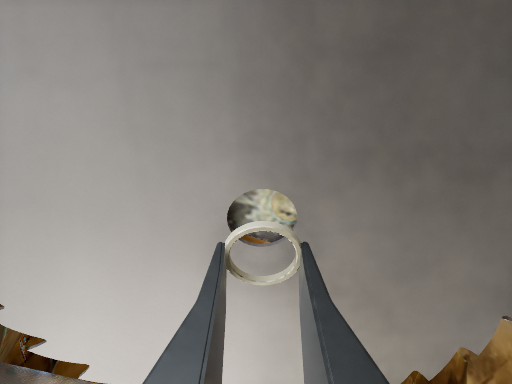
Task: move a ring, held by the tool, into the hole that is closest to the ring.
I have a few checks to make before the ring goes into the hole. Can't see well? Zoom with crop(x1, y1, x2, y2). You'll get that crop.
crop(180, 170, 340, 330)
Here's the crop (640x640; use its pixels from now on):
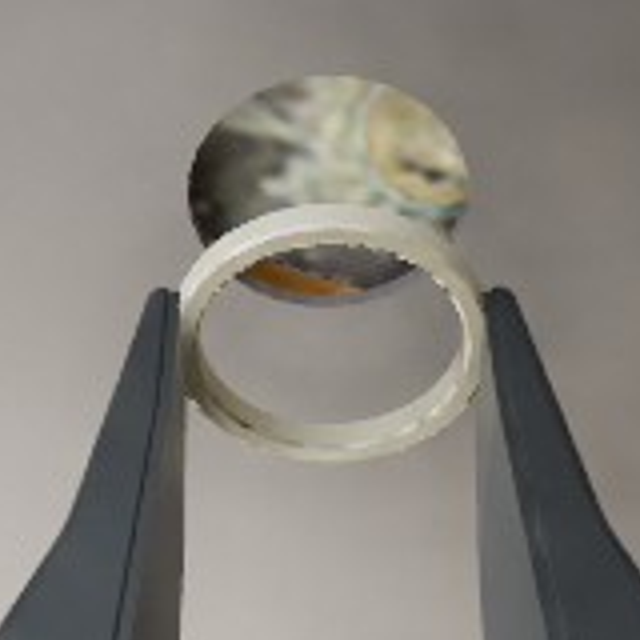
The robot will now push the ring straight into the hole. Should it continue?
Yes. It's lined up and straight, so guide it straight in.
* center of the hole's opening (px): (328, 196)
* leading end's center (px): (330, 327)
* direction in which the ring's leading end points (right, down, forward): [0.00, -0.55, 0.84]
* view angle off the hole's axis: 35°
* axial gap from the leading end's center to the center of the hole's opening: 21.5 mm
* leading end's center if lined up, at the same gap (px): (332, 325)
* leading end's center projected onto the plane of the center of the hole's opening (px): (326, 198)
